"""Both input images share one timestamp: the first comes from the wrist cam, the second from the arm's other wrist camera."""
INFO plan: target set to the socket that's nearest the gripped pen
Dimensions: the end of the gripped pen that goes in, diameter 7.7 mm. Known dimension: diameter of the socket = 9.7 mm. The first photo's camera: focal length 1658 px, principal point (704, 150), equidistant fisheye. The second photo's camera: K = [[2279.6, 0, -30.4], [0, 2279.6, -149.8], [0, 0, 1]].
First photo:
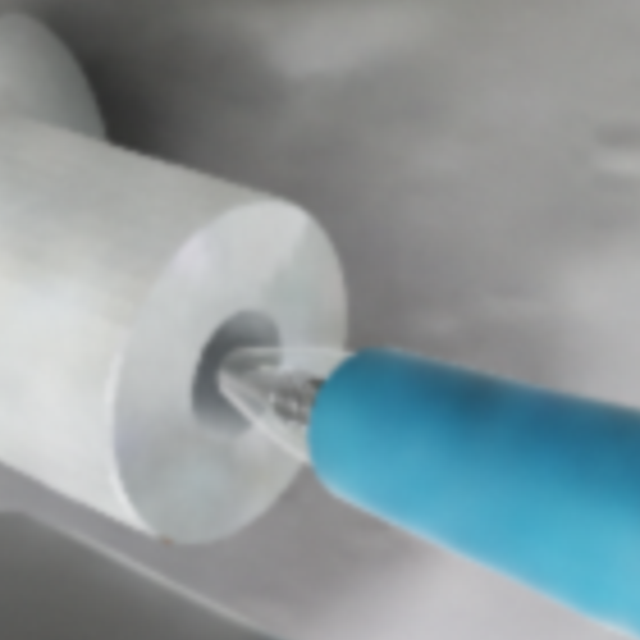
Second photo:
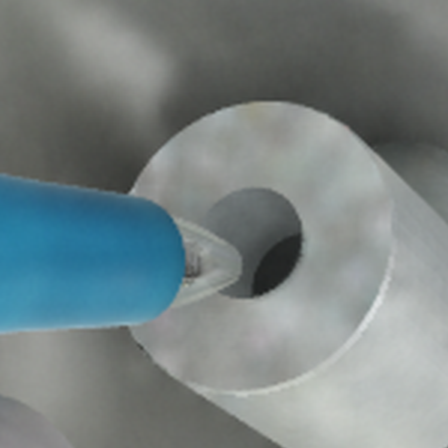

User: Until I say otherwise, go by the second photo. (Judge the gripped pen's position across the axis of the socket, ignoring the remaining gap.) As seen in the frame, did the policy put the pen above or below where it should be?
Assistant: Below

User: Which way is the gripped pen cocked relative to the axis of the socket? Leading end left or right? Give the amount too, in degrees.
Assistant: right, 8.3 deg

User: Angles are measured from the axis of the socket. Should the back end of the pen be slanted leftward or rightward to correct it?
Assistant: It should be slanted rightward.

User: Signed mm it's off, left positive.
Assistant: 1.5 mm

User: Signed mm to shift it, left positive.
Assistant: -1.5 mm

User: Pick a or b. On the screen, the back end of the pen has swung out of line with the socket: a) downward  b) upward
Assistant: a

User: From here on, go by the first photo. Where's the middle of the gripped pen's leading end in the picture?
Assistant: (238, 373)

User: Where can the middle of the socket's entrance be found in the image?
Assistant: (237, 375)

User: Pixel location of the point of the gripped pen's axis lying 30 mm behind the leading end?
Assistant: (548, 489)

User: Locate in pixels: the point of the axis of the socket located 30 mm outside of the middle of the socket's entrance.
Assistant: (611, 514)

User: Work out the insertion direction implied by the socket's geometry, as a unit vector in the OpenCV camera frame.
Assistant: [-0.89, -0.22, 0.40]

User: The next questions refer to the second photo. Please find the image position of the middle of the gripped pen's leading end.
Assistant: (224, 264)

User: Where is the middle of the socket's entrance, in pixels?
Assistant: (248, 242)

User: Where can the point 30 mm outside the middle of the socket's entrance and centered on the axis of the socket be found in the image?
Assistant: (90, 116)

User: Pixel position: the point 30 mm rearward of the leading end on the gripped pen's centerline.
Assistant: (16, 254)

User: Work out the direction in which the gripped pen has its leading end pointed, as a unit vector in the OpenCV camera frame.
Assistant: [0.59, 0.17, 0.79]

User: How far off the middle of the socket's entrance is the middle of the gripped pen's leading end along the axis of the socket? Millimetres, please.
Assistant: 2.0 mm

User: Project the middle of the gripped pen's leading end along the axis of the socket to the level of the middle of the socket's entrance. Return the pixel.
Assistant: (233, 271)

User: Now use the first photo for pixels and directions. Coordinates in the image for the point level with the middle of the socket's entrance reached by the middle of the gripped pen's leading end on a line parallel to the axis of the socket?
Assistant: (216, 364)
